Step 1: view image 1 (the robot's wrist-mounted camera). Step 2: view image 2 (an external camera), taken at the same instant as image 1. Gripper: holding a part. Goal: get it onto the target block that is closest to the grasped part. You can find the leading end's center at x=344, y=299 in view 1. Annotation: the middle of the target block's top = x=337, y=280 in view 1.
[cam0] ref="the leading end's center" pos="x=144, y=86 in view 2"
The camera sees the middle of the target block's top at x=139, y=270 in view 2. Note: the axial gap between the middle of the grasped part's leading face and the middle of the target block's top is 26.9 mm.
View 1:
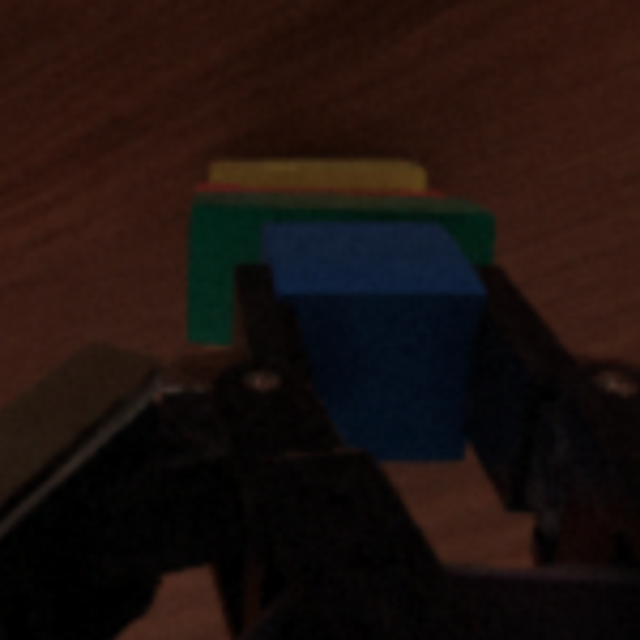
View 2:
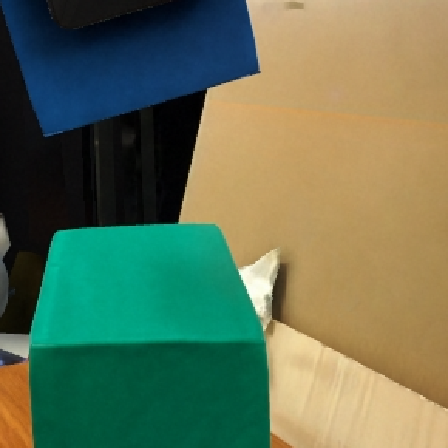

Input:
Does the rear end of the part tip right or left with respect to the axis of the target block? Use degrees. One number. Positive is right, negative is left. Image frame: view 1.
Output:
4
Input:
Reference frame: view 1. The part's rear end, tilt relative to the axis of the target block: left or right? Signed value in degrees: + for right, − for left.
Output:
4
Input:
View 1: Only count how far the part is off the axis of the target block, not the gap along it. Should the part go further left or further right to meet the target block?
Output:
right
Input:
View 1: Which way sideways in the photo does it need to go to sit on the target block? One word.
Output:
right
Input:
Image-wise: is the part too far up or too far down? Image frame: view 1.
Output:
Too far up
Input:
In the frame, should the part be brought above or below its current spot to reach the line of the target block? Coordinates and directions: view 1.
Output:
Below
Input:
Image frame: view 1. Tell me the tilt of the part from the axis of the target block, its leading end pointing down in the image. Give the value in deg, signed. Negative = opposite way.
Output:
-14
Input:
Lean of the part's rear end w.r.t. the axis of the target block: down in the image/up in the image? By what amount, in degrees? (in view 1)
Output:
down, 14°
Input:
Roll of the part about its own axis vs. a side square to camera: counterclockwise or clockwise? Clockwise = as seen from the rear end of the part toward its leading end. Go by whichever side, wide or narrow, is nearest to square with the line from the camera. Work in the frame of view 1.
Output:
clockwise
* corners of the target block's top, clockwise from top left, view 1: x=189, y=204, x=498, y=211, x=487, y=357, x=185, y=345
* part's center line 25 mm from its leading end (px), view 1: x=372, y=369
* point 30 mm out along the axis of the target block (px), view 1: x=354, y=312
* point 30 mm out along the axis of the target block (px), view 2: x=132, y=65
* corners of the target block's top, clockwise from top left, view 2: x=53, y=227, x=219, y=221, x=273, y=337, x=23, y=341
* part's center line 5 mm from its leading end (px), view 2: x=134, y=52
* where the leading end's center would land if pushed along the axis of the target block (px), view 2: x=150, y=267
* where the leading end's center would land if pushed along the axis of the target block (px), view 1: x=330, y=272
